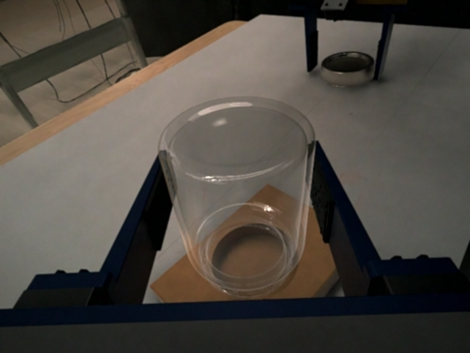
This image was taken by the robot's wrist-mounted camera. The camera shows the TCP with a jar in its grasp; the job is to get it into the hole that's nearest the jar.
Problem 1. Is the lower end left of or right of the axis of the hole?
left
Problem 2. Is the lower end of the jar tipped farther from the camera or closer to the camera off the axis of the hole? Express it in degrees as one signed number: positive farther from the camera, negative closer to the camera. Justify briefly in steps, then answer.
Lower end at [246, 257]
50 mm back along its center line: [242, 206]
If it were straight, that would be at [234, 209]
The difference has a component of 1.3 px farther from the camera
At about 1.27 px/mm, that's 1.3 / 1.27 = 1.0 mm
Its tail end leans asin(1.0 / 50) = 1° that way, so its lower end points closer to the camera
Answer: -1
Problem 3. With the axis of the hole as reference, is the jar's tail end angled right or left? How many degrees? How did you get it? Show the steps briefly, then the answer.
Lower end at [246, 257]
50 mm back along its center line: [242, 206]
If it were straight, that would be at [234, 209]
The difference has a component of 8.1 px right
At about 1.72 px/mm, that's 8.1 / 1.72 = 4.7 mm
Its tail end leans asin(4.7 / 50) = 5° that way, so its lower end points left
Answer: 5 deg right
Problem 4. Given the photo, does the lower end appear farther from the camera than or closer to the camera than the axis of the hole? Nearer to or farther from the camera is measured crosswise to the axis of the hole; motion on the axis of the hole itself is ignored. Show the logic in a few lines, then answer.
Lower end at [246, 257], hole at [254, 257]
Gap along the axis ≈ 19.7 mm
Pushed straight in, it lands at [250, 272]
Its miss has a component of 13.8 px closer to the camera
Scale that way ≈ 1.19 px/mm
Offset = 13.8 / 1.19 = 11.6 mm
Answer: closer
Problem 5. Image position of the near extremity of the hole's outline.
[263, 298]
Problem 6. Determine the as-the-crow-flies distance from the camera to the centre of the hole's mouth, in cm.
24.8 cm
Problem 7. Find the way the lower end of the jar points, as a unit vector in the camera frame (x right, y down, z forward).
[0.07, 0.76, 0.65]
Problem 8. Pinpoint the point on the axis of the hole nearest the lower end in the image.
[250, 242]
